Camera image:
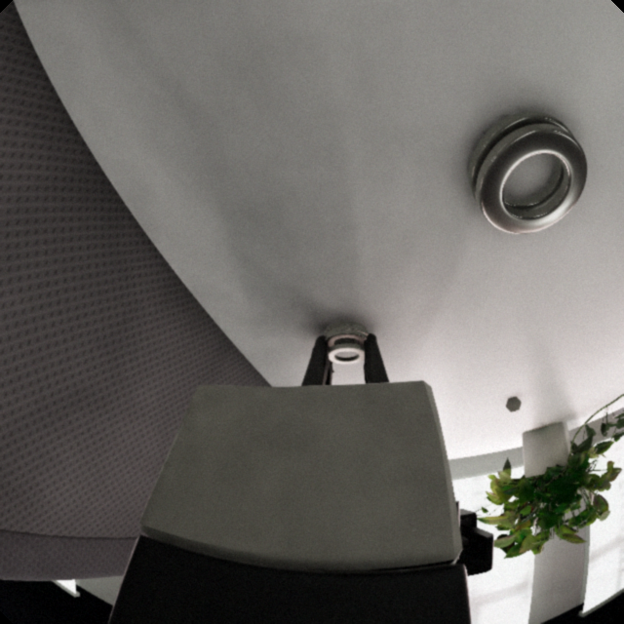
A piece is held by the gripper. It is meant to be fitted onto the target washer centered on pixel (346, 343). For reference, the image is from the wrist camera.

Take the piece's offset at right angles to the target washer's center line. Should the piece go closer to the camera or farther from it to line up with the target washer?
Closer

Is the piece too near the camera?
No
